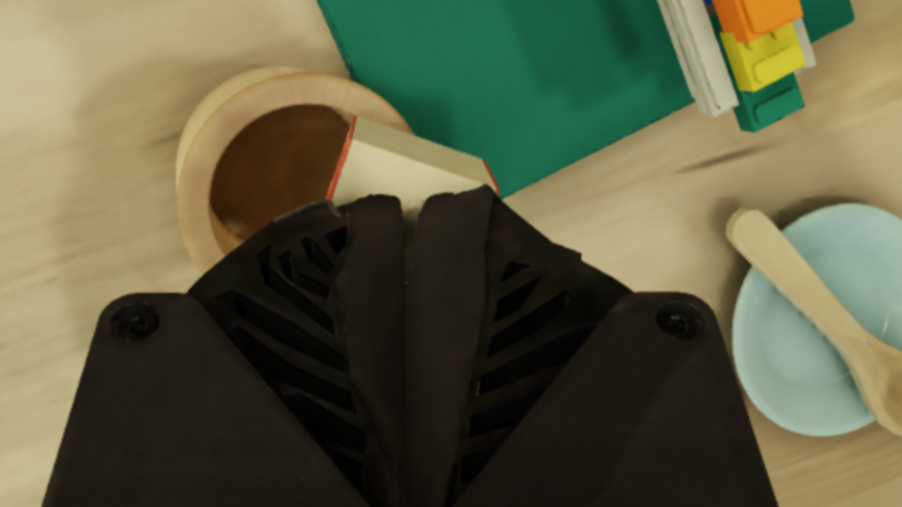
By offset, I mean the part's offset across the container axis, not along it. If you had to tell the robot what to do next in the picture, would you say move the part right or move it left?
I'd say move it left.
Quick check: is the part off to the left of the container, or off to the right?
It's off to the right.
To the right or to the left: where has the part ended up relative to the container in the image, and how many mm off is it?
To the right, 18 mm
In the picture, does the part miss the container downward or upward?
It misses upward in the picture.
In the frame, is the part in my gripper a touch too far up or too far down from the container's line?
up
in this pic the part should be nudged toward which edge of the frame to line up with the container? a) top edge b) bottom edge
b
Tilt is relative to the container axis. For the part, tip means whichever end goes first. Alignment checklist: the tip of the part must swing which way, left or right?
left
